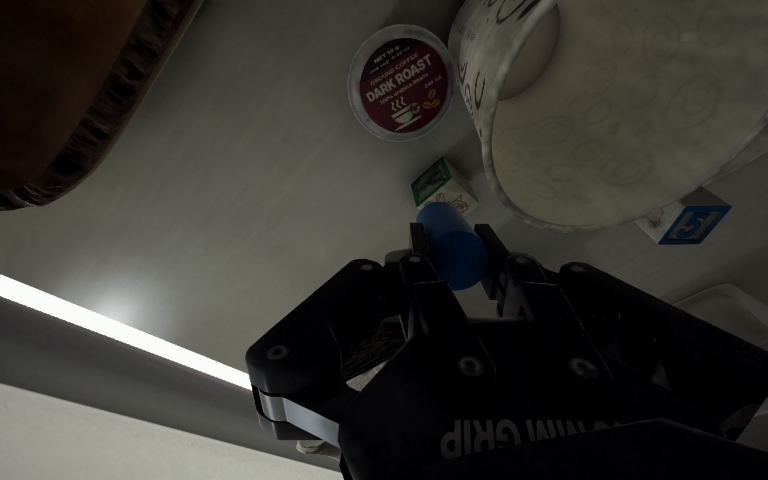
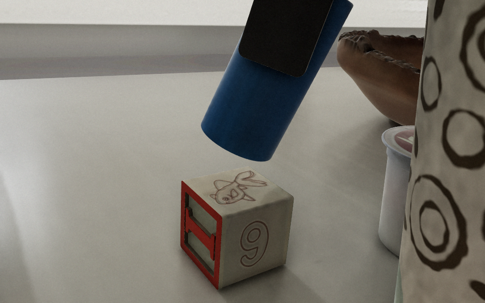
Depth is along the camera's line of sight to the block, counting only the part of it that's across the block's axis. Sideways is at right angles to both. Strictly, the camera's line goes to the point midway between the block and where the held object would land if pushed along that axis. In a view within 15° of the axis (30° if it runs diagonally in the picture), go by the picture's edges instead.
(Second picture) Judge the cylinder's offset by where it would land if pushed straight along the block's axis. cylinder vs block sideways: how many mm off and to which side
1 mm, left
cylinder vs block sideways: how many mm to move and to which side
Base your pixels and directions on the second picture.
1 mm, right
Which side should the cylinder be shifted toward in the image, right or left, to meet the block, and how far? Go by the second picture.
Right, 1 mm
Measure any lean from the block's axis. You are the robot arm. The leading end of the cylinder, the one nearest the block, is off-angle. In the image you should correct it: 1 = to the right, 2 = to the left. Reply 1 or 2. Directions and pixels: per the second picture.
1
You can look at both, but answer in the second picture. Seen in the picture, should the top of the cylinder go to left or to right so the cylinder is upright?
left
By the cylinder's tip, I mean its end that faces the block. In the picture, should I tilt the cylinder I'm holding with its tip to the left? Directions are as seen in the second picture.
No
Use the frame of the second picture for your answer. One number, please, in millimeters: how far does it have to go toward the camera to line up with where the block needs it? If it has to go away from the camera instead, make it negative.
+10 mm
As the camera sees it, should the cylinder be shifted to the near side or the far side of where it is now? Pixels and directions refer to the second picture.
the near side
